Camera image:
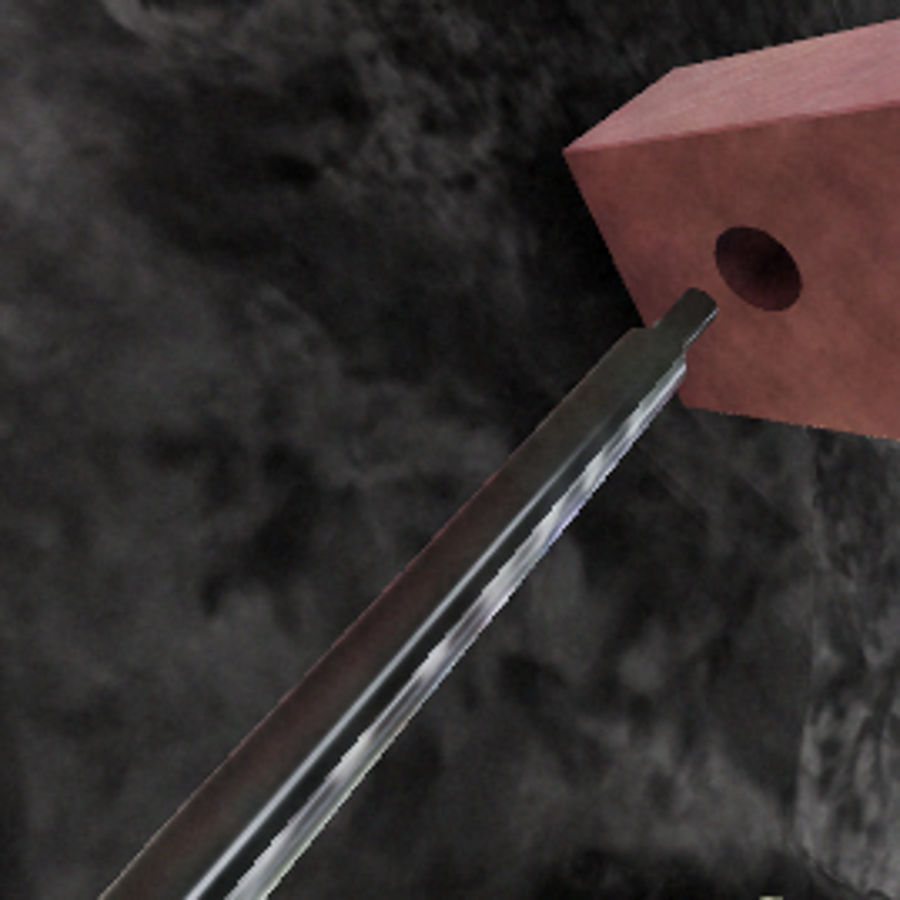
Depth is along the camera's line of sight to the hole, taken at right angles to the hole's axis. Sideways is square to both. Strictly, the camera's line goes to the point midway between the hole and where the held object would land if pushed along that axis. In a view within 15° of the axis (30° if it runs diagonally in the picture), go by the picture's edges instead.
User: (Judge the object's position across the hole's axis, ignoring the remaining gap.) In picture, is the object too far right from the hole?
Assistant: No
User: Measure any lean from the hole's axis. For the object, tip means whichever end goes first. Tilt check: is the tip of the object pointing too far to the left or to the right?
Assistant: left
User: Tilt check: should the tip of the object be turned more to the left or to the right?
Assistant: right
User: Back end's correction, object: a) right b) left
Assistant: b
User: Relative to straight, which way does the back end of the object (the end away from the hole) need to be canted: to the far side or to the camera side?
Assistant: Far side
